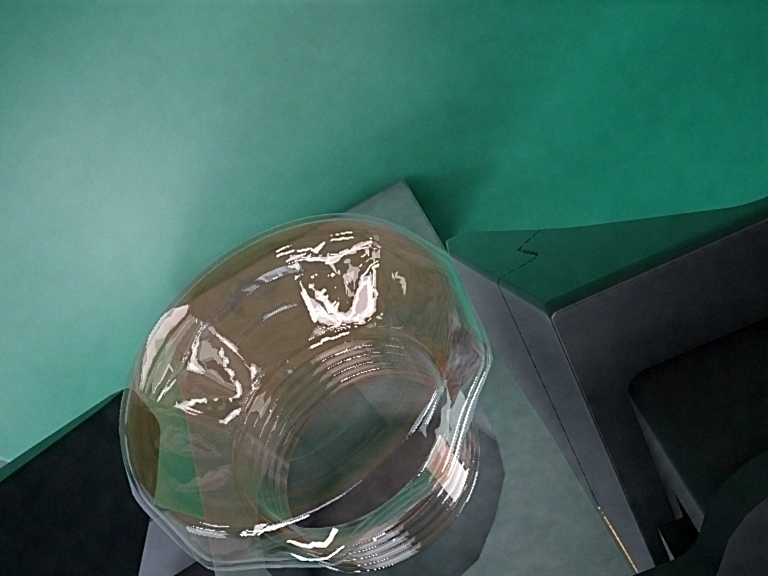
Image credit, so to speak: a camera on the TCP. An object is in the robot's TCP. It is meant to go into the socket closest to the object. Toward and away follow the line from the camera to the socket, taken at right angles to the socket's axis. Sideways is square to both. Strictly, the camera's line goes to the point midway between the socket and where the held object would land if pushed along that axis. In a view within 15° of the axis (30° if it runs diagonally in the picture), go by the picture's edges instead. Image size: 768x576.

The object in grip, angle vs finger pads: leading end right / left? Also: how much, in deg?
0°

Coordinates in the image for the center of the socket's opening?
[373, 484]

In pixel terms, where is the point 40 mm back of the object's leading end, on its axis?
[282, 358]

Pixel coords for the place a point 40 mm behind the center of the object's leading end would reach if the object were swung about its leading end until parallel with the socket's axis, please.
[280, 364]

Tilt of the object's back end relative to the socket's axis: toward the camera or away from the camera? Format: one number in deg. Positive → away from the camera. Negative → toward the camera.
+1

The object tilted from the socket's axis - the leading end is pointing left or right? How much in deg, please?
left, 1°

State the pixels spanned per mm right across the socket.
4.8

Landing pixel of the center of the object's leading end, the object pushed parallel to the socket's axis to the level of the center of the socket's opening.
[391, 481]

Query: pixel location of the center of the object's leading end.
[374, 463]

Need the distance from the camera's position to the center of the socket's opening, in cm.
17.0 cm
